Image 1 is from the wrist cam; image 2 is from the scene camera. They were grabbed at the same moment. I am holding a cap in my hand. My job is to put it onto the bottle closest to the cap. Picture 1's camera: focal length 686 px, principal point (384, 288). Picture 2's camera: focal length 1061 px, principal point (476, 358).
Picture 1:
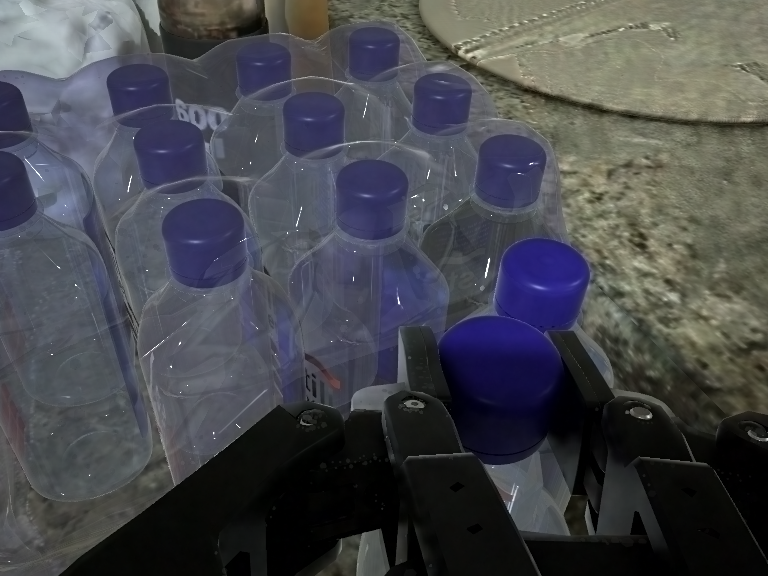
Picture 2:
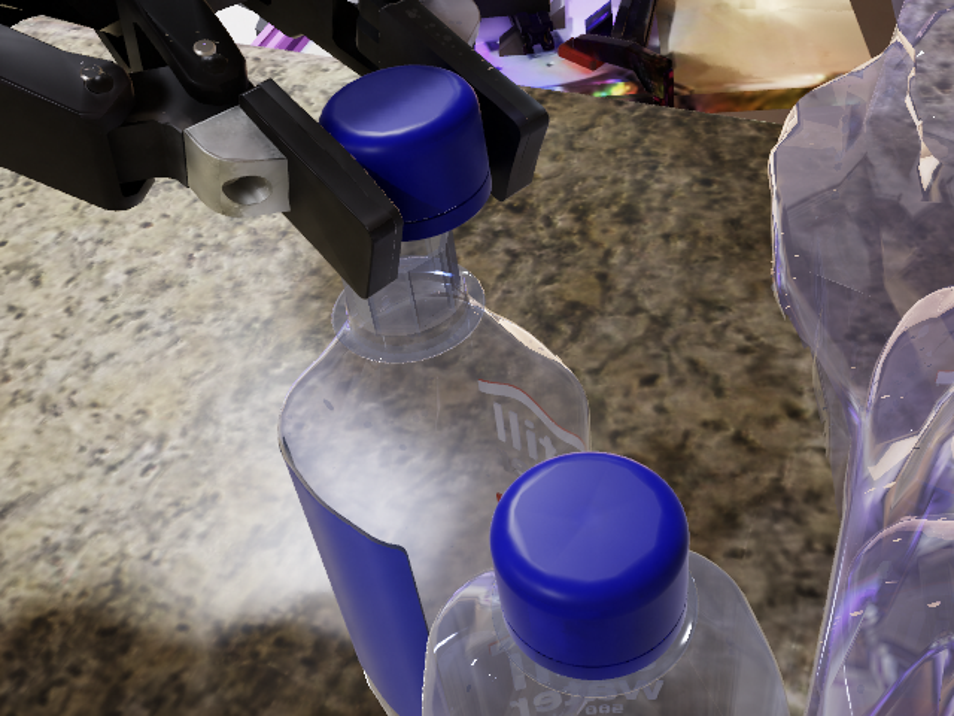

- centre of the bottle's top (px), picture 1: (495, 464)
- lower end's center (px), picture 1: (486, 412)
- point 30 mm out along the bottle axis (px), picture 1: (516, 381)
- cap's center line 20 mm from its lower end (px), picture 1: (501, 356)
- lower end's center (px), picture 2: (415, 194)
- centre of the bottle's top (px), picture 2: (392, 236)
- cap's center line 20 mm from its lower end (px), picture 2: (394, 101)
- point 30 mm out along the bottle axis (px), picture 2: (363, 105)
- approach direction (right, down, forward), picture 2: [0.12, 0.71, 0.69]
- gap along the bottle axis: 11 mm
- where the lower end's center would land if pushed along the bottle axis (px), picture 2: (425, 242)
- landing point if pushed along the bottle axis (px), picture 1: (480, 442)
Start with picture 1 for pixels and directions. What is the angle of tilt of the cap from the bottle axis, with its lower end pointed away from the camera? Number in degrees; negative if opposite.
1
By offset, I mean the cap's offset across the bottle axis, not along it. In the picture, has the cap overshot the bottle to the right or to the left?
It has overshot to the left.
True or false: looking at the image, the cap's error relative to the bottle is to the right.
False
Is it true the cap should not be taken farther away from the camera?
Yes
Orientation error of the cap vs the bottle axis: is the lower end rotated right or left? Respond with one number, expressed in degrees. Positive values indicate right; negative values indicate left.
-1
